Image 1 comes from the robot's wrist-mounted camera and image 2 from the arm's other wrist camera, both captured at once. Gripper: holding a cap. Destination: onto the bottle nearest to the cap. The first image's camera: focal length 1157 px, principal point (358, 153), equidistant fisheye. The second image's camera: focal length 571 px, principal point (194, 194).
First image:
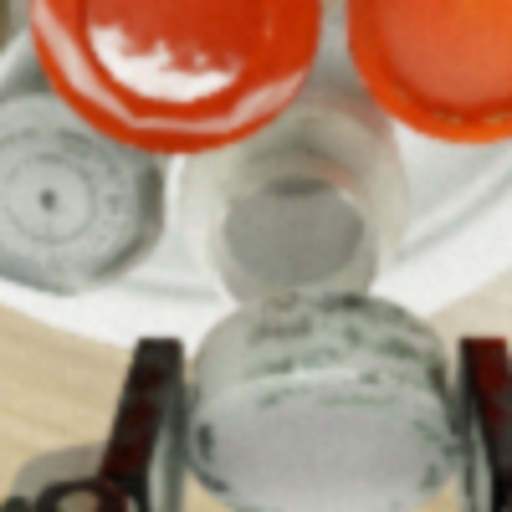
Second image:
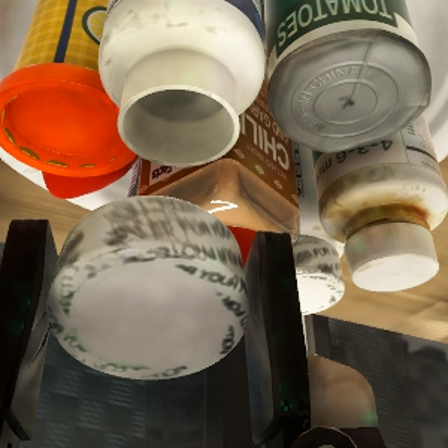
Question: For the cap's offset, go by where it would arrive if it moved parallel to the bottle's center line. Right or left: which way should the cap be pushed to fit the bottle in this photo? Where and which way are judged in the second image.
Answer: It should be pushed to the right.

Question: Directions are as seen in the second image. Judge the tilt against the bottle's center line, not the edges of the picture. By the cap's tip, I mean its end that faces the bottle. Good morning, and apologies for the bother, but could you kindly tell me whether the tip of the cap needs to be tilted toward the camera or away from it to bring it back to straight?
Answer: Toward

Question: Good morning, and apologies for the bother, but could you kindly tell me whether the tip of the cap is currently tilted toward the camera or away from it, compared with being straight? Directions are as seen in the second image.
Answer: Away

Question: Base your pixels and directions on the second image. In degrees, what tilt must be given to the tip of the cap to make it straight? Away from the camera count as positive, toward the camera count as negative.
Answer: -19°
